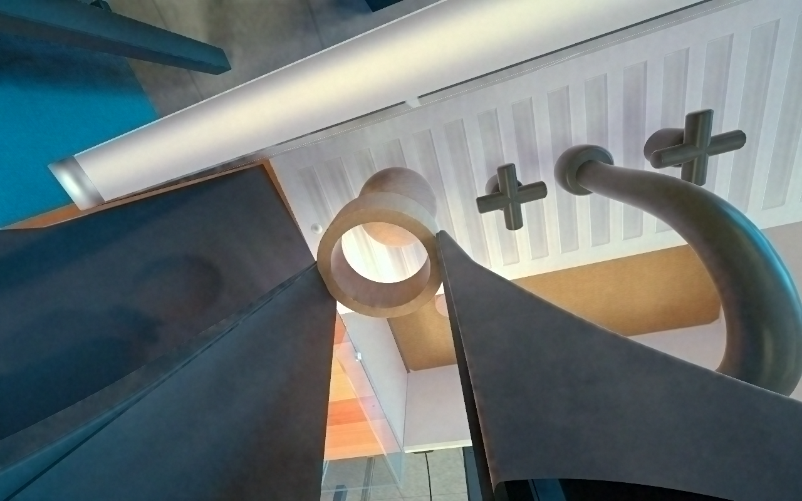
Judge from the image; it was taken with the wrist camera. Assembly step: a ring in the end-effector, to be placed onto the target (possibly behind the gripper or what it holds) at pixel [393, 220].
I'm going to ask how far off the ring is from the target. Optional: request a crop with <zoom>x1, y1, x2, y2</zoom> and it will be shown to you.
<zoom>320, 140, 500, 320</zoom>
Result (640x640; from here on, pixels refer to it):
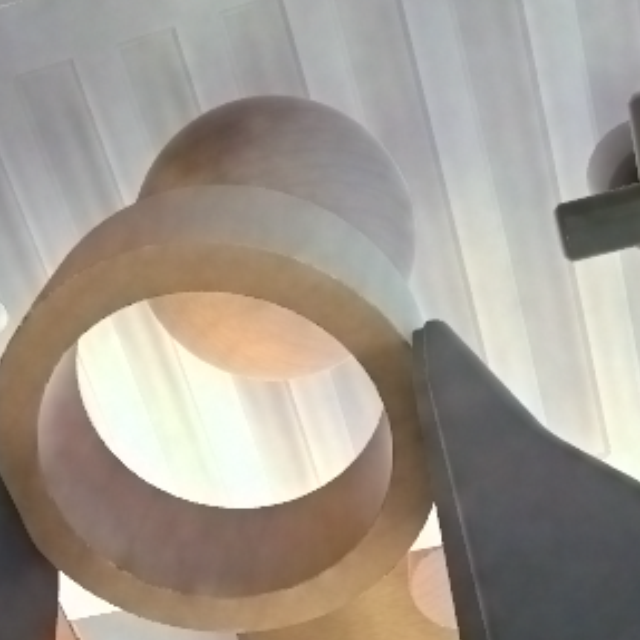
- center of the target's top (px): [260, 284]
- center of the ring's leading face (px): [231, 378]
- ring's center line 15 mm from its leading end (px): [214, 454]
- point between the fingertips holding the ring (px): [211, 406]
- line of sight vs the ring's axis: 28°
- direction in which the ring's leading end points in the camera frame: [0.05, -0.47, 0.88]
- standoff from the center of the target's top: 29 mm
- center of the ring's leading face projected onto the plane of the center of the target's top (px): [258, 289]

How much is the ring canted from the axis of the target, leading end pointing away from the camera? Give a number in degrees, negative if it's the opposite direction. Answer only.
-3

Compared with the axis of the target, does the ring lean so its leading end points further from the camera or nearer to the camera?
nearer
